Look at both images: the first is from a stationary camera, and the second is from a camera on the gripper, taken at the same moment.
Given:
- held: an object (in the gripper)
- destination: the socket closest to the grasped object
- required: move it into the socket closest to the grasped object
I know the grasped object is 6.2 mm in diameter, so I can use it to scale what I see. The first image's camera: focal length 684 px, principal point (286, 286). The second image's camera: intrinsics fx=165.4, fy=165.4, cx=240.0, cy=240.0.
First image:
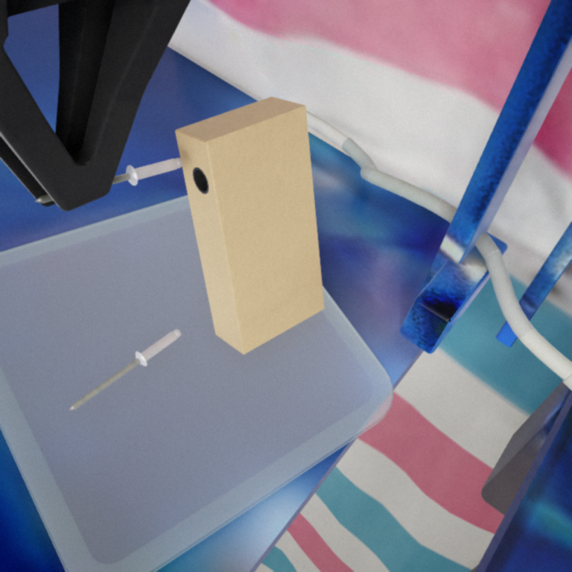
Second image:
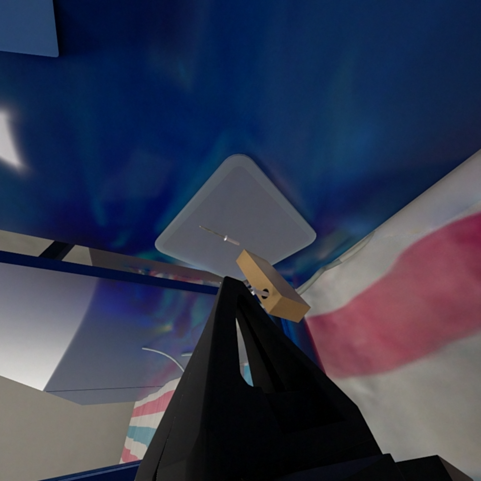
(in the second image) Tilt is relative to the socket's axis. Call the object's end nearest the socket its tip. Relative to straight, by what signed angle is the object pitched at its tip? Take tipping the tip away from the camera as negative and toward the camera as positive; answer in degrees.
-4°
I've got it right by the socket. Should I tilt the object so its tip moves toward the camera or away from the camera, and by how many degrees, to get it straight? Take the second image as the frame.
Tip toward the camera, 4°
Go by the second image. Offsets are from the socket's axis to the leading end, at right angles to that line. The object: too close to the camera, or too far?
Too close
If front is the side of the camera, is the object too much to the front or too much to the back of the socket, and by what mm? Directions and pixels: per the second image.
Too much to the front, 7.4 mm.
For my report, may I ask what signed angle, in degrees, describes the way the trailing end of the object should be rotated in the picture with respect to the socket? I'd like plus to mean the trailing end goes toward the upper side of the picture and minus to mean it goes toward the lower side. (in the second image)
+4°
